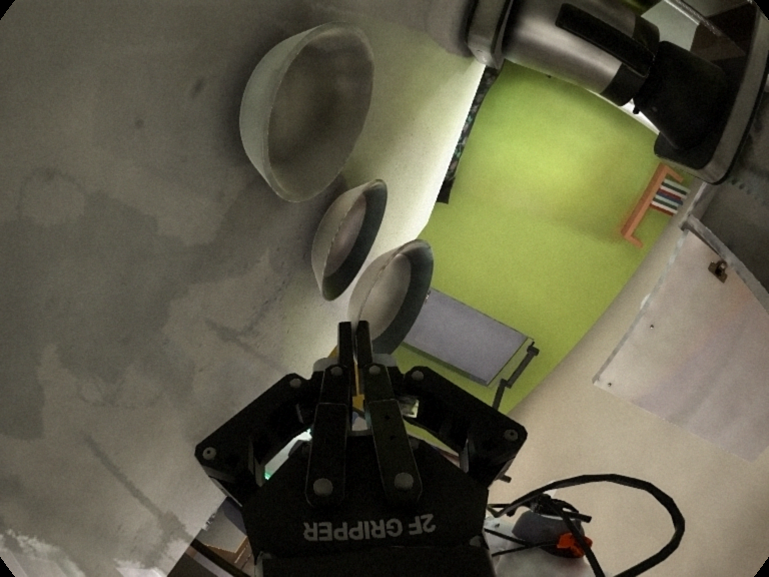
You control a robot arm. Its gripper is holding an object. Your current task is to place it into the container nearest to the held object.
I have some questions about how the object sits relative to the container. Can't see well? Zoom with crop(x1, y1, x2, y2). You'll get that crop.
crop(200, 160, 490, 450)
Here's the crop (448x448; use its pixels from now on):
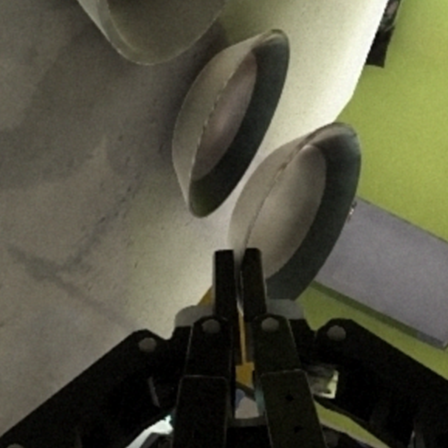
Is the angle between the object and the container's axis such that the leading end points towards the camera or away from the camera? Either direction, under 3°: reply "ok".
Away
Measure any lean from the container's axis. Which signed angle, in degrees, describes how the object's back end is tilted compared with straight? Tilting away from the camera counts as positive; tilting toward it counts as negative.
-17°
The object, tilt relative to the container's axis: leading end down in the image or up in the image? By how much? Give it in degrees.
Down, 1°
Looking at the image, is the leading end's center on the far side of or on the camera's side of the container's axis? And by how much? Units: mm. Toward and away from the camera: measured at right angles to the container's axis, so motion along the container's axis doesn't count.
Can't tell exactly from this view: probably between 7.0 mm to the camera's side and 3.0 mm to the far side. I'd look again from closer, or from another side.
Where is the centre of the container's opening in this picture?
(243, 125)
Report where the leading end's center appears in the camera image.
(268, 206)
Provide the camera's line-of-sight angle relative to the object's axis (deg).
63°
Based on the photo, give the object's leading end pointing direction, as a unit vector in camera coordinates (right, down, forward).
[-0.81, -0.39, 0.43]
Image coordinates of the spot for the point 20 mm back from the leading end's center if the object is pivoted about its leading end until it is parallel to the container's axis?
(310, 227)
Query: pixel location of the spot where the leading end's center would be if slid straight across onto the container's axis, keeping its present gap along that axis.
(296, 149)
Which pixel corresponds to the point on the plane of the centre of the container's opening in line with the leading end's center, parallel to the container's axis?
(215, 180)
